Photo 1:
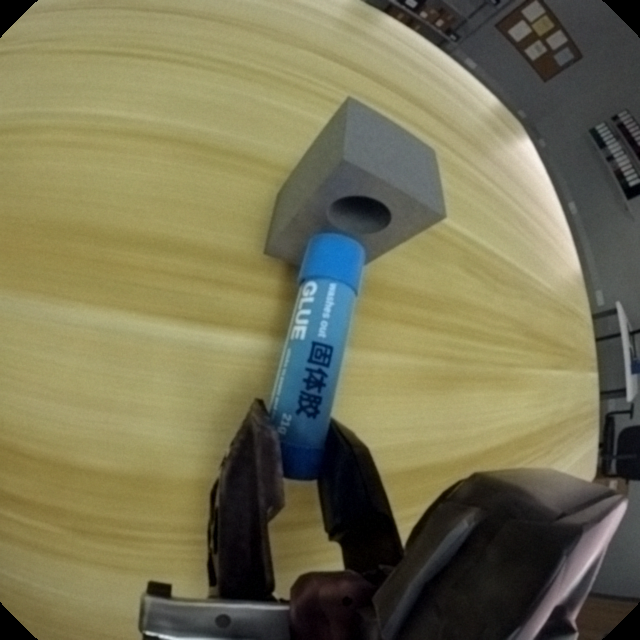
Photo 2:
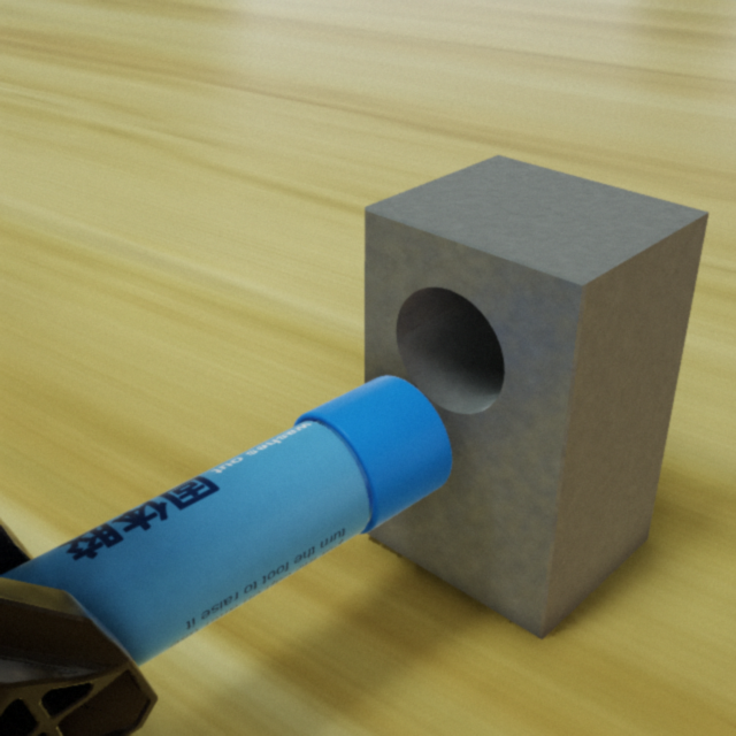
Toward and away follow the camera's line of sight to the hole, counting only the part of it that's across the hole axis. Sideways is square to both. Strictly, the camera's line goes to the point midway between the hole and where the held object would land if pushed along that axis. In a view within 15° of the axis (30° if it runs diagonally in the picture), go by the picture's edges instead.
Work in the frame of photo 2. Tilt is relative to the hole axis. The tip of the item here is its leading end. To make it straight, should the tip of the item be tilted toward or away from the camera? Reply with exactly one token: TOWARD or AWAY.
AWAY

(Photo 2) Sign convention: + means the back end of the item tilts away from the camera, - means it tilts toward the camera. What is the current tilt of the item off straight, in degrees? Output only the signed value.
+6.3

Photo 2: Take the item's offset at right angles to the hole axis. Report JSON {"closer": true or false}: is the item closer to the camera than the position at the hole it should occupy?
{"closer": false}

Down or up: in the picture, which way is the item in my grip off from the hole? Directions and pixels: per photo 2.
down

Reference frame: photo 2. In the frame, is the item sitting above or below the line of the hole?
Below

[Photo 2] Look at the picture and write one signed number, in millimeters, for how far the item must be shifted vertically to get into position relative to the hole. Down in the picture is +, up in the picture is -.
-10.1 mm
